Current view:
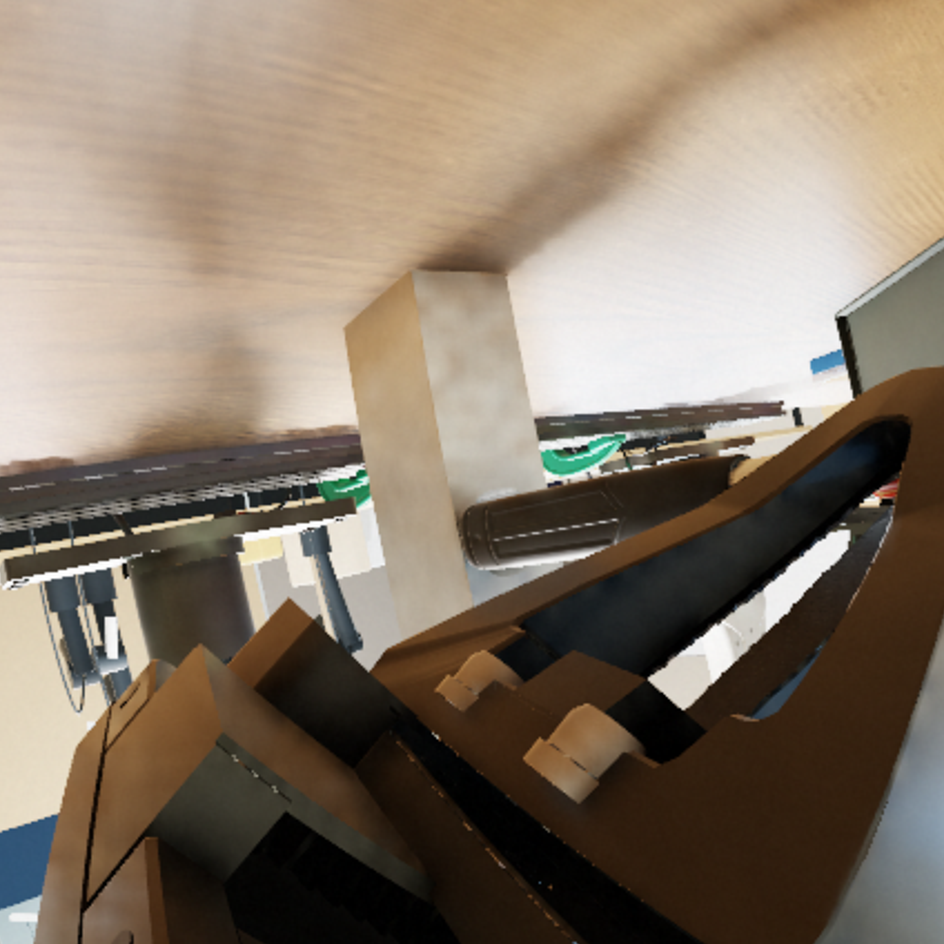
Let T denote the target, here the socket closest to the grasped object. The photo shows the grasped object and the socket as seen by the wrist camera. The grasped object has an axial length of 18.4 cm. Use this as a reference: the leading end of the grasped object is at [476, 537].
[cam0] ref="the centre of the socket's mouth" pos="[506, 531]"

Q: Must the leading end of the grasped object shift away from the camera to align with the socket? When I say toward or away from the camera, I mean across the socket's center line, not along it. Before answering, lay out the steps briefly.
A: Leading end at [476, 537], socket at [506, 531]
Gap along the axis ≈ 0.1 mm
Pushed straight in, it lands at [476, 537]
Its miss has a component of 30.4 px towards the camera
Scale that way ≈ 3.39 px/mm
Offset = 30.4 / 3.39 = 9.0 mm
Final answer: yes

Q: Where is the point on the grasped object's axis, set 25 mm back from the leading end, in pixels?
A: [537, 527]

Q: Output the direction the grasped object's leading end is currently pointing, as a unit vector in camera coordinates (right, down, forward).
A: [-0.69, 0.14, 0.71]

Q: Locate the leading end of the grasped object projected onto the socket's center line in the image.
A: [506, 531]
